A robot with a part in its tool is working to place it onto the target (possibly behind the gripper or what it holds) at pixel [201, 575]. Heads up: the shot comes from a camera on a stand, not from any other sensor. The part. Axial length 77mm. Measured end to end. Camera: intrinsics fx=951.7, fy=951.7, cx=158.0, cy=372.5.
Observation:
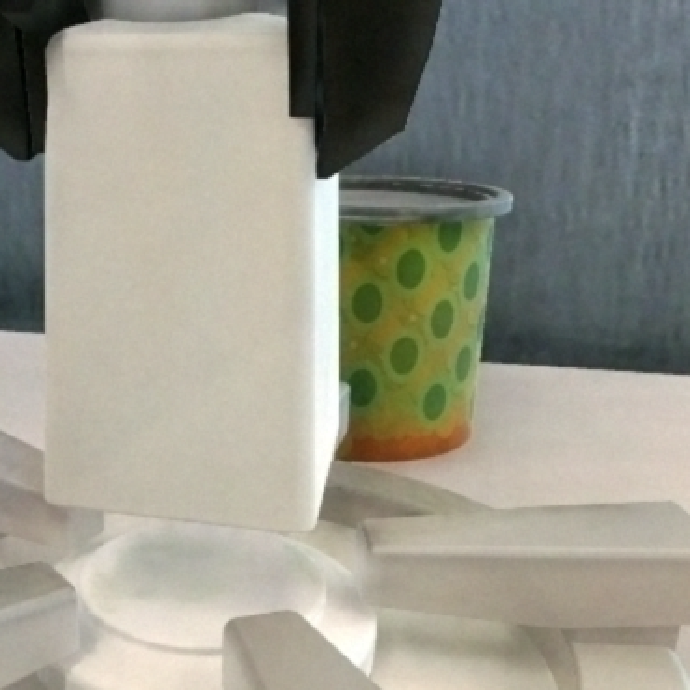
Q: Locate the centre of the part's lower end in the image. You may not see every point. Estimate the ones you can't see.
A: (202,461)

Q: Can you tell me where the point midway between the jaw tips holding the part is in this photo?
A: (200,136)

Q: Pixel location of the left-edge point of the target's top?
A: (77,572)

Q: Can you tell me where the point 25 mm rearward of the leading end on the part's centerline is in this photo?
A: (202,287)

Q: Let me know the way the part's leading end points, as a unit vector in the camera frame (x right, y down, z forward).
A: [0.02, 0.93, 0.36]

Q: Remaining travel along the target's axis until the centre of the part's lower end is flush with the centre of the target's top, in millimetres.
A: 18.2 mm

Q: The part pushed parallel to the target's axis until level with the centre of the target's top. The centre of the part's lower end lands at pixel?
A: (200,577)

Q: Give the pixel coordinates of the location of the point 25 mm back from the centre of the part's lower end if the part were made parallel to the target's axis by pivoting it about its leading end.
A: (205,284)

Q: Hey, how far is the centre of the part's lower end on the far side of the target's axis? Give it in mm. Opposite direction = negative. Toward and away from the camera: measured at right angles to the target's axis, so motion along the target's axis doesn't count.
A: -0.6

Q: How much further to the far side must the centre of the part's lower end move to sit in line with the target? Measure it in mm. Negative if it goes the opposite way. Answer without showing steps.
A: 0.6

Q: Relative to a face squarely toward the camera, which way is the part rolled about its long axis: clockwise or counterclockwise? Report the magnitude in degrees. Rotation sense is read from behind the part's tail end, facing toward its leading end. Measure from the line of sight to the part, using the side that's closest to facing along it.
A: Clockwise, 13°

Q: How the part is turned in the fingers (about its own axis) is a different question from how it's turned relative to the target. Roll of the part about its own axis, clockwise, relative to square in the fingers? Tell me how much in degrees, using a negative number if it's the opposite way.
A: -1

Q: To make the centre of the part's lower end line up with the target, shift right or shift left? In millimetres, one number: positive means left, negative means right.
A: -0.1

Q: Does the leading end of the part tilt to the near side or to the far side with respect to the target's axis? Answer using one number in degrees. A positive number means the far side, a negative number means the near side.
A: 4
